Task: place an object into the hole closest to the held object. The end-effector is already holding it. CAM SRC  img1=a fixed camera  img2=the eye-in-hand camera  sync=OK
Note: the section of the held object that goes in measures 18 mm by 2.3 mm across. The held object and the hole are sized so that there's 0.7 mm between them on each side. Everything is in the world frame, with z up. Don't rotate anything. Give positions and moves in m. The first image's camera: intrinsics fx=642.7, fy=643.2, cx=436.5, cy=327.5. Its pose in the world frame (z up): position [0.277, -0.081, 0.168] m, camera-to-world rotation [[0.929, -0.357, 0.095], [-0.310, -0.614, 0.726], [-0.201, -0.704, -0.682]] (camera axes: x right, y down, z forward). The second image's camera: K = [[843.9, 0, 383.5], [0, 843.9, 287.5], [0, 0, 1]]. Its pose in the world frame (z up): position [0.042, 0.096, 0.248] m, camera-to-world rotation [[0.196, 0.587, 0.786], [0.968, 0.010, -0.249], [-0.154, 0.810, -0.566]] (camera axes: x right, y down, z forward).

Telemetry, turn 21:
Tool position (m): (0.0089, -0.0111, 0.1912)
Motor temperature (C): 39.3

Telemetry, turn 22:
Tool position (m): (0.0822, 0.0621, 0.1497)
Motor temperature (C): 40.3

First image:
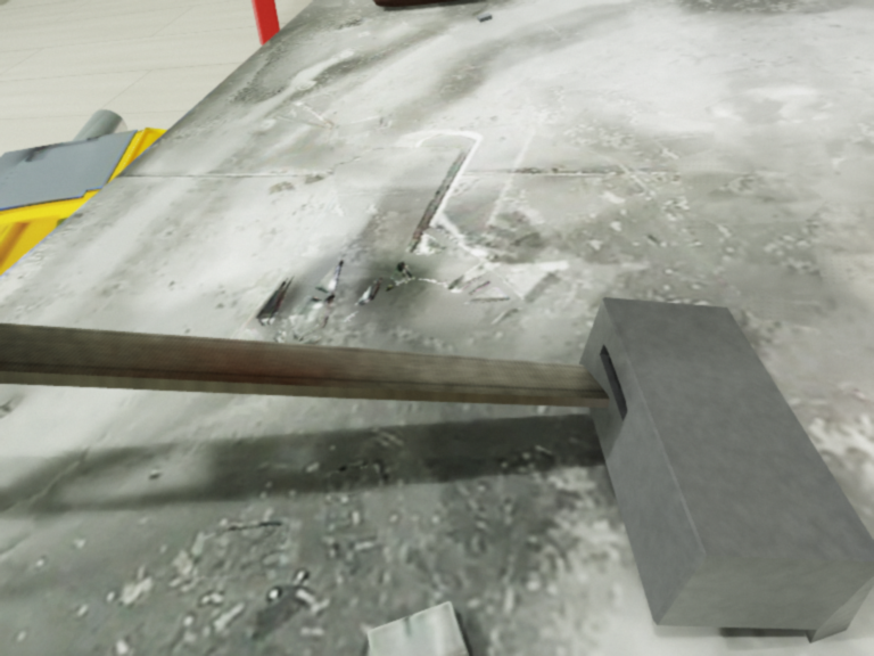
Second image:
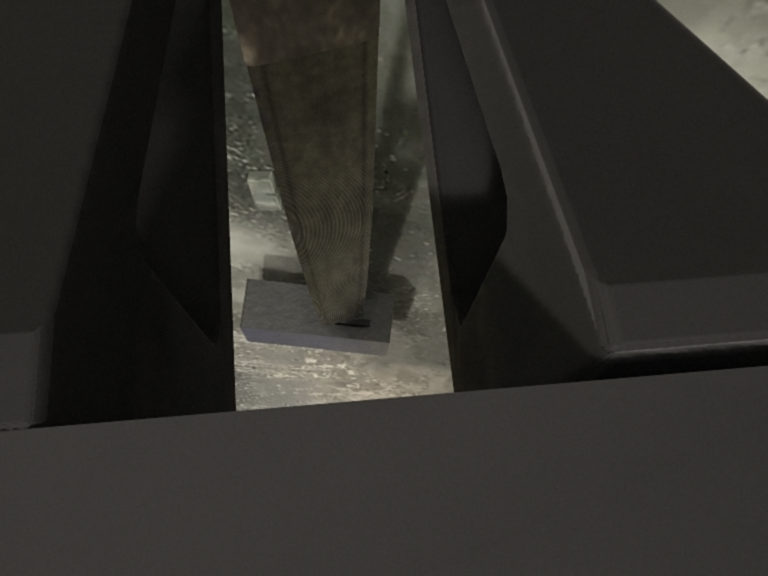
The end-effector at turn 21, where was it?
(0.0089, -0.0111, 0.1912)

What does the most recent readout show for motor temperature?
40.3 C

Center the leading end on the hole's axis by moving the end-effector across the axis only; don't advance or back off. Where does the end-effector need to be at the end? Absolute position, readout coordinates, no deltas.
(0.0826, 0.0640, 0.1493)
